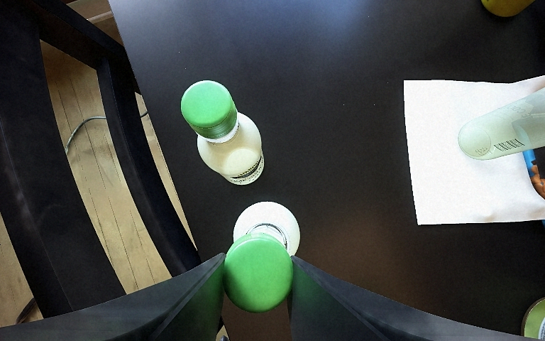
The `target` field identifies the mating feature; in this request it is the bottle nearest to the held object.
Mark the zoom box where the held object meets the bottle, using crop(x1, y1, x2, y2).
crop(210, 220, 330, 340)
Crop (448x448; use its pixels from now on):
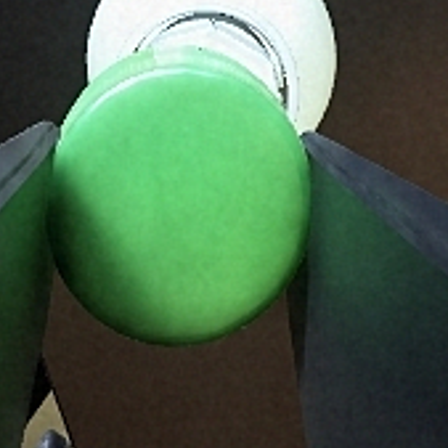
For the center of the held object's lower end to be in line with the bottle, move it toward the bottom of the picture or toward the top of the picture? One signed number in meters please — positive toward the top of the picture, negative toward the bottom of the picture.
+0.0037
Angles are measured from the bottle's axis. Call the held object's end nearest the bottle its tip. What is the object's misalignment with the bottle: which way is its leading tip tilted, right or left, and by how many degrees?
Left, 5 degrees
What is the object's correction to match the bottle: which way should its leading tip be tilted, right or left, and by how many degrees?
Right, 5 degrees
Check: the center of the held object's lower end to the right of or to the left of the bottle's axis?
left
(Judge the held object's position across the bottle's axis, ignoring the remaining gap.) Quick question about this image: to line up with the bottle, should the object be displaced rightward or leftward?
It should be displaced rightward.
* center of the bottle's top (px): (201, 113)
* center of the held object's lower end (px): (176, 164)
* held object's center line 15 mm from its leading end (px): (180, 200)
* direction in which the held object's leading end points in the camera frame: [-0.09, 0.15, 0.99]
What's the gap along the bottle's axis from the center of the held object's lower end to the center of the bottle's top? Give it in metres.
Can't tell exactly when looking along the axis: probably 0.0050 to 0.0180 m. A look from the side would help.
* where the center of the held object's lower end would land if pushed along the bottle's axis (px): (180, 144)
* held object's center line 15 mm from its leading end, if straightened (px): (167, 199)
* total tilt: 5°
